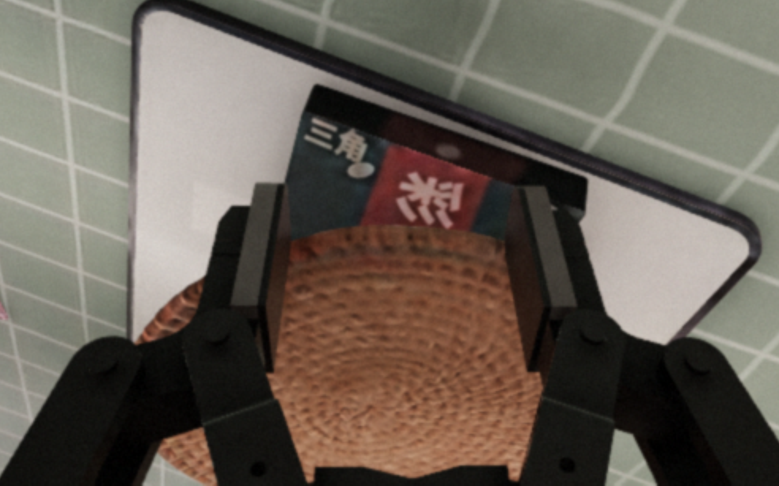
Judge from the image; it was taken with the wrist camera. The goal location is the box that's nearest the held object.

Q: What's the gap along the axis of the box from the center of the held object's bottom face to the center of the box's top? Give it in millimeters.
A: 51.7 mm

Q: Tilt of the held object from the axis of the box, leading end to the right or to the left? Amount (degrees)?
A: Left, 17°

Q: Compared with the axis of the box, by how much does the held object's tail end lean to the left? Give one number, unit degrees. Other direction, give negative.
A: -17

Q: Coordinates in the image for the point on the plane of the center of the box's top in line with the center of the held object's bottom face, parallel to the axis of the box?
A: (423, 271)

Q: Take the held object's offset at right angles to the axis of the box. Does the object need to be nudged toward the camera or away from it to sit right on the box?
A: Away from it

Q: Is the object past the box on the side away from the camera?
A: No

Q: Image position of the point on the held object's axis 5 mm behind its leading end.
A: (383, 409)

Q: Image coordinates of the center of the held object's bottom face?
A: (382, 395)

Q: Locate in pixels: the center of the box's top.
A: (385, 283)

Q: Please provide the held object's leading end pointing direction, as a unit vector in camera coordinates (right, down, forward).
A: [-0.06, -0.66, 0.75]

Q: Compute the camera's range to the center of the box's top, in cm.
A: 28.5 cm

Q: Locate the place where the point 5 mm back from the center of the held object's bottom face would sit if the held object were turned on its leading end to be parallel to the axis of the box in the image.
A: (378, 409)

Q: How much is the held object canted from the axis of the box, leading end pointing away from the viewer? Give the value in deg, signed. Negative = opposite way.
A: 4

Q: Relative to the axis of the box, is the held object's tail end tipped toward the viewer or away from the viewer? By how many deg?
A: Toward, 4°
